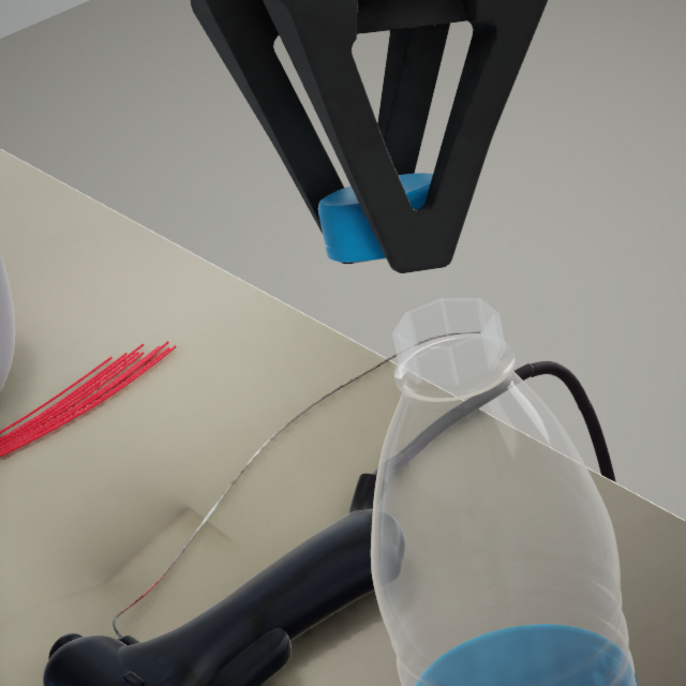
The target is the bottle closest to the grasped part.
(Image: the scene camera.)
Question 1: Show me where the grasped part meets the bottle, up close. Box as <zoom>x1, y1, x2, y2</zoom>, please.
<zoom>240, 70, 590, 420</zoom>
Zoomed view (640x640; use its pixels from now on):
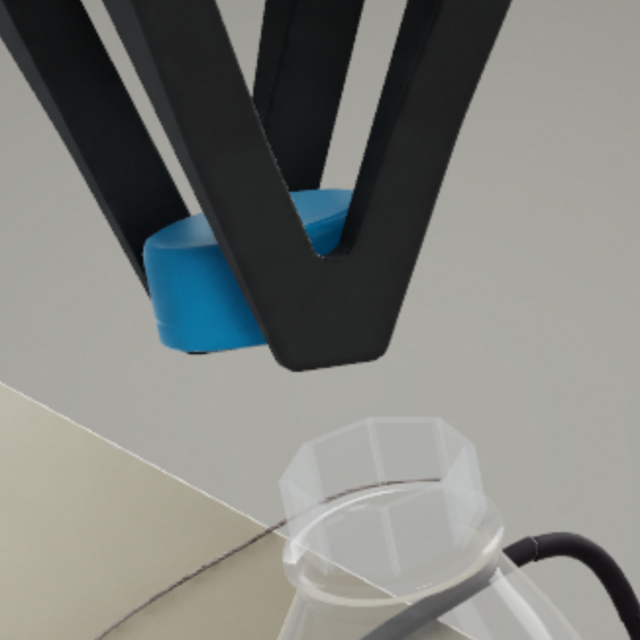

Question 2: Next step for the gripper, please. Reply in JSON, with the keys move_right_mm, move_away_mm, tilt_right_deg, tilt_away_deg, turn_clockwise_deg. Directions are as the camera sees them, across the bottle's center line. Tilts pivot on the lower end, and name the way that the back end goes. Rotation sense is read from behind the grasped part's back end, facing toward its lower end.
{"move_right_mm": 9.0, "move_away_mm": -2.9, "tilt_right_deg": 0, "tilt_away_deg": -15, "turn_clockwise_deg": 0}

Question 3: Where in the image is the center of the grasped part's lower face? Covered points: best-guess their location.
(278, 318)

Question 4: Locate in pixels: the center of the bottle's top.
(375, 463)

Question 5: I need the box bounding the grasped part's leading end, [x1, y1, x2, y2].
[161, 285, 395, 352]

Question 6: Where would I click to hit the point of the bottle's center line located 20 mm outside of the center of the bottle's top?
(349, 336)

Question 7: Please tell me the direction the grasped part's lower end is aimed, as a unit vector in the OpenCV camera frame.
[0.21, 0.95, 0.22]

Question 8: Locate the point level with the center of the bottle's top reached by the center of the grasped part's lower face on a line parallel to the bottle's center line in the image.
(309, 466)

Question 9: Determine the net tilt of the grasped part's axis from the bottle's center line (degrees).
15 degrees
